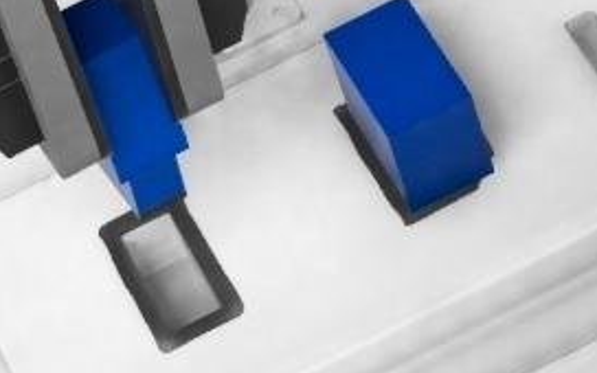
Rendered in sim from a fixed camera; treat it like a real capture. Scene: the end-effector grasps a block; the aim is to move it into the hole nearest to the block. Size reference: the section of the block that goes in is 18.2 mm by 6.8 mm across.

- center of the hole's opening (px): x=169, y=269
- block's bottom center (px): x=130, y=164
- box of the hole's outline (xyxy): [117, 207, 223, 333]
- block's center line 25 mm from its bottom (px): x=91, y=33
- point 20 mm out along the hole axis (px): x=130, y=177
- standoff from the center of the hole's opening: 23 mm
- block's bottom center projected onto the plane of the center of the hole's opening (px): x=176, y=272

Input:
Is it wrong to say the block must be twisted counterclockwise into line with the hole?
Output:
Yes

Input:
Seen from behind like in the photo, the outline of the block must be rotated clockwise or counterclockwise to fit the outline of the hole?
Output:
clockwise

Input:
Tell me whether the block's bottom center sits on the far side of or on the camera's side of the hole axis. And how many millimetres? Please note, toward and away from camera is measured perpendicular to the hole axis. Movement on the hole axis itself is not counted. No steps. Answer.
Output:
camera's side, 1 mm

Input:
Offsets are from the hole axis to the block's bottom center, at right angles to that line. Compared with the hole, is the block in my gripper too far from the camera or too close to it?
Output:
It's too close to the camera.

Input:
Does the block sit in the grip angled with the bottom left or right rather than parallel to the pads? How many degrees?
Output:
left, 1°

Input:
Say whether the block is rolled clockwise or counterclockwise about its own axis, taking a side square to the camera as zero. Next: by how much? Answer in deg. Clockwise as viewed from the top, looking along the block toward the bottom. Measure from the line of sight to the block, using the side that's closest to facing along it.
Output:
counterclockwise, 16°

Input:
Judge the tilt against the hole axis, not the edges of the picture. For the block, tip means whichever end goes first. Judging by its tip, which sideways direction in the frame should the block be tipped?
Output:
Right

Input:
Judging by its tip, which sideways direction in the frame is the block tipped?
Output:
Left

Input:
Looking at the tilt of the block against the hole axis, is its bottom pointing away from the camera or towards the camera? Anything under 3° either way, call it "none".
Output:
none
